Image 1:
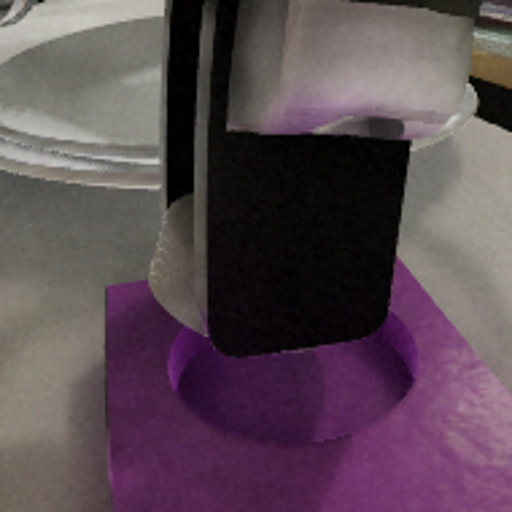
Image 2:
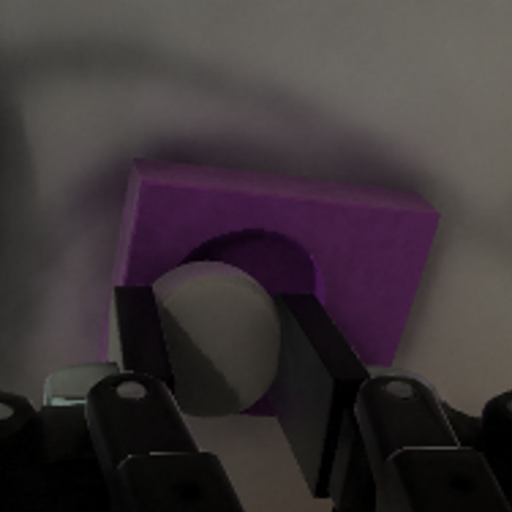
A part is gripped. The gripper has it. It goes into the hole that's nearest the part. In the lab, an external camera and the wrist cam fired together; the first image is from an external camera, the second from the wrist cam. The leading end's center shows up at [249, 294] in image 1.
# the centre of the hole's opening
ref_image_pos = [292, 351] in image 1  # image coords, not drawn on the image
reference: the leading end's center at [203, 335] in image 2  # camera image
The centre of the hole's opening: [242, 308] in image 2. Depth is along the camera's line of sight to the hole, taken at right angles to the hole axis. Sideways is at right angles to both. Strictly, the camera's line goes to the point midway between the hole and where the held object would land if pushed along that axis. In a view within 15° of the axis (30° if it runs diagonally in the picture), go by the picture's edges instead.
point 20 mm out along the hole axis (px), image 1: [287, 216]
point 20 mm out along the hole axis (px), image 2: [269, 363]
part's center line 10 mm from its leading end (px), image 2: [215, 348]
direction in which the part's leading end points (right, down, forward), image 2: [-0.06, -0.14, 0.99]
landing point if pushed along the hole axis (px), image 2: [198, 322]
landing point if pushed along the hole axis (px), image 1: [251, 321]
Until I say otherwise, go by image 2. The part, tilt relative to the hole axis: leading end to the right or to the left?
left
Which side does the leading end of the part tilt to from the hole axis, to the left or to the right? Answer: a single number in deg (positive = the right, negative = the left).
-8
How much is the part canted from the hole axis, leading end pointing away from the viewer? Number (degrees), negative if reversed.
15
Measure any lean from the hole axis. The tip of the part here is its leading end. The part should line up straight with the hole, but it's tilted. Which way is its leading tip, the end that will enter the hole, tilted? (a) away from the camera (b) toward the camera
a
